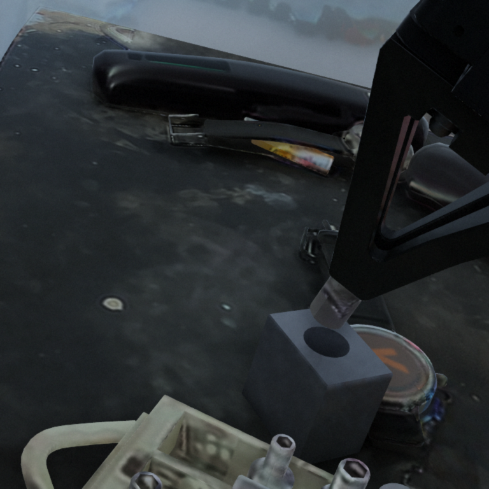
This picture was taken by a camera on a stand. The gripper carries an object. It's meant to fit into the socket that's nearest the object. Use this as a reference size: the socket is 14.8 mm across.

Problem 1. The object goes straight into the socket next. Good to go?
No. Swing the object's top 12.7 deg left, pivoting on its leading end. Move the object 3 mm right and 5 mm to the near side. Then guide it straight in.
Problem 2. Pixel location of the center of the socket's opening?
(326, 341)
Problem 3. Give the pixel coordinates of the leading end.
(326, 315)
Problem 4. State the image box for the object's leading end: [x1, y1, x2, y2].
[309, 301, 343, 330]
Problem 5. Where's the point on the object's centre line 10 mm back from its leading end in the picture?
(342, 293)
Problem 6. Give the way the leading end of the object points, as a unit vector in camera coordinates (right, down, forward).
[-0.45, 0.72, 0.53]
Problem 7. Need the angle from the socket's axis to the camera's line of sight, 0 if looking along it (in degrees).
55.7 deg
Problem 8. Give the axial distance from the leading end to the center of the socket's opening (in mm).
5 mm
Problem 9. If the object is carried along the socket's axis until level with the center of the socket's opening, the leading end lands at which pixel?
(321, 329)
